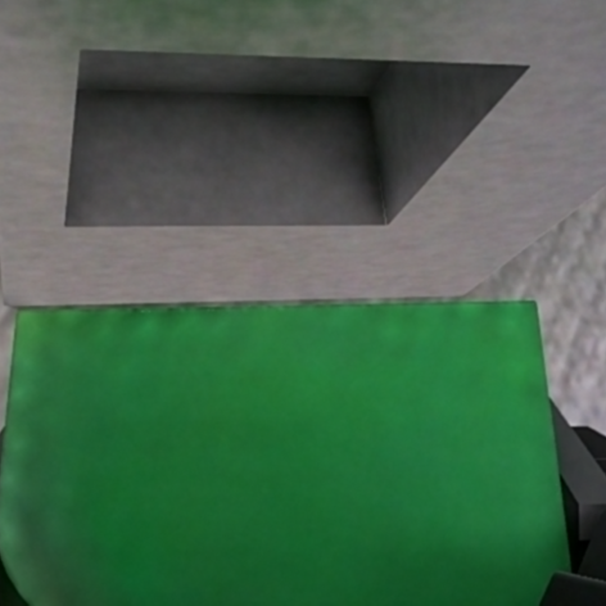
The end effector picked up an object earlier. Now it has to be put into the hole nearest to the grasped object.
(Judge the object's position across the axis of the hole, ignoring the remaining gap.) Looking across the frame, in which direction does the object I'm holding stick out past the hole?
To the left.
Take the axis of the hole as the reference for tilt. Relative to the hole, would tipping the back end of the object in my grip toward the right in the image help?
Yes
